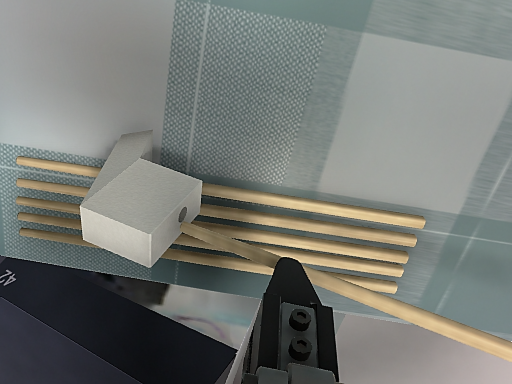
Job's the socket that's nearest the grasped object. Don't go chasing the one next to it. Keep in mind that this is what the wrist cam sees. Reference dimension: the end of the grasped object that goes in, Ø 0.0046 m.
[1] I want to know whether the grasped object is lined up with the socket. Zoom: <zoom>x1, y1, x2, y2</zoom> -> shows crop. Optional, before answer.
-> <zoom>130, 150, 260, 280</zoom>
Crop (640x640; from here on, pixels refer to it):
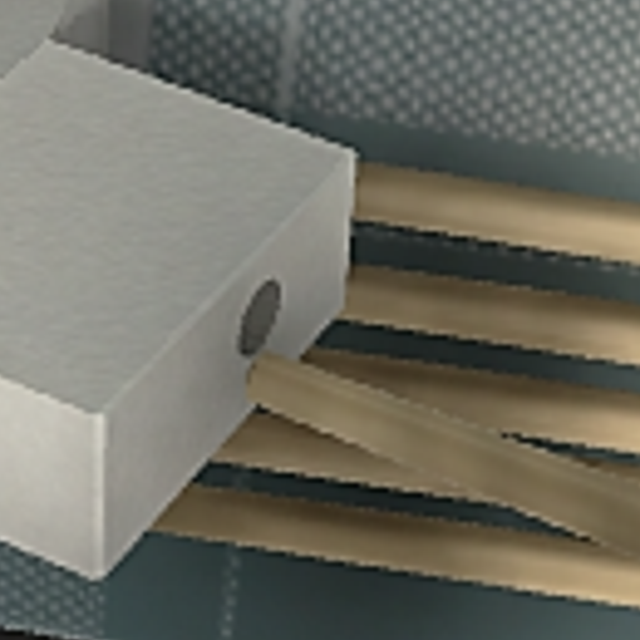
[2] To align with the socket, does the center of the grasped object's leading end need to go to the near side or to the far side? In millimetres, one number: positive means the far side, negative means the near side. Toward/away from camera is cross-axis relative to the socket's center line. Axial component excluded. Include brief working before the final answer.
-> Leading end at (251, 373), socket at (259, 317)
Gap along the axis ≈ 2.1 mm
Pushed straight in, it lands at (226, 363)
Its miss has a component of 13.3 px to the near side
Scale that way ≈ 4.82 px/mm
Offset = 13.3 / 4.82 = 2.8 mm
=> +2.8
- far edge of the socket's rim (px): (273, 323)
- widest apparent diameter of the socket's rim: 84 px
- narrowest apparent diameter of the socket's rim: 30 px
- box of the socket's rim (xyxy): [238, 278, 280, 357]
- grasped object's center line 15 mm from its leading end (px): (434, 443)
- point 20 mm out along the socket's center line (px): (495, 409)
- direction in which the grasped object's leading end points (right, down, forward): [-0.93, -0.33, 0.17]
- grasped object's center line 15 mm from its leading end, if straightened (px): (430, 444)
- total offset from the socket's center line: 5.0 mm
